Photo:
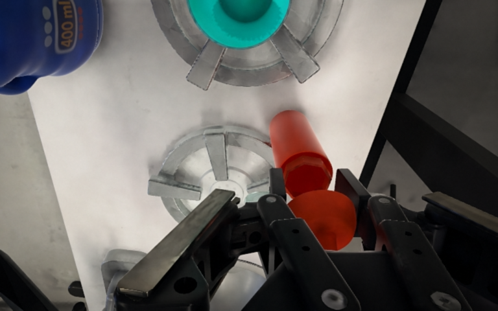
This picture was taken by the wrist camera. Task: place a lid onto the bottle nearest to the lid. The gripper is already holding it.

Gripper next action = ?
Swing the lid's rear end 8° closer to the camera, pivoting on its leading end. Move the lid 5.0 mm farther from the camera. Then push it straight on.
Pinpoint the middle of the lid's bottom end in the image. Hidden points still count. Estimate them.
(317, 215)
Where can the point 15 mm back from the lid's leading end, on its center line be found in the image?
(323, 241)
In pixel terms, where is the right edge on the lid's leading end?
(354, 208)
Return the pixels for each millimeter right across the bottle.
1.7
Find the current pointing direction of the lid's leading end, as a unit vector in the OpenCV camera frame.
[0.01, -0.61, 0.79]
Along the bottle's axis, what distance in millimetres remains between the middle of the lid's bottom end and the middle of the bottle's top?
34.6 mm
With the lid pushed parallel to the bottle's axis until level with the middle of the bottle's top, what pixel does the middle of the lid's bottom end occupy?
(307, 175)
